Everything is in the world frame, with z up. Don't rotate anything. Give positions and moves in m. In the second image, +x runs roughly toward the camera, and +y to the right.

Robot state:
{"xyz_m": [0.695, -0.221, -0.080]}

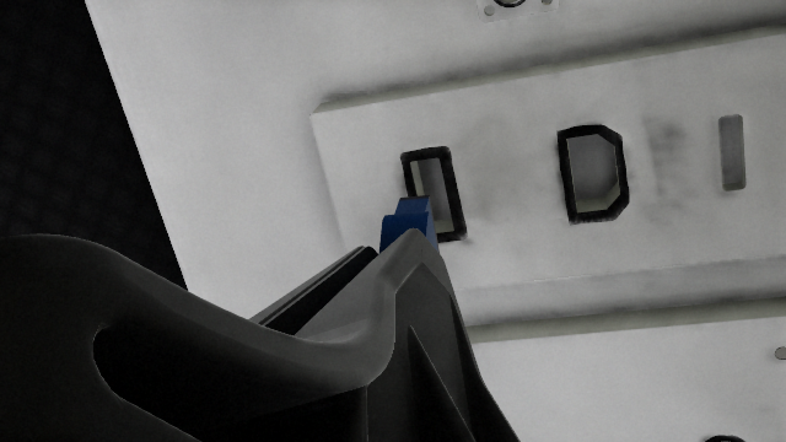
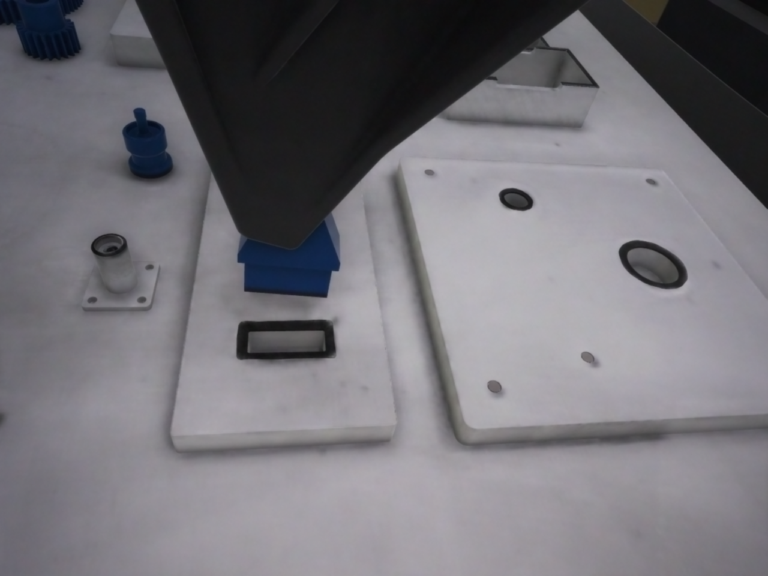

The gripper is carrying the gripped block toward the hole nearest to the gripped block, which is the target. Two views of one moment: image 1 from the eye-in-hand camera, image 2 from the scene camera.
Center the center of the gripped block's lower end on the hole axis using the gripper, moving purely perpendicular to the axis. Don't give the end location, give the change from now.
[0.001, 0.000, 0.000]
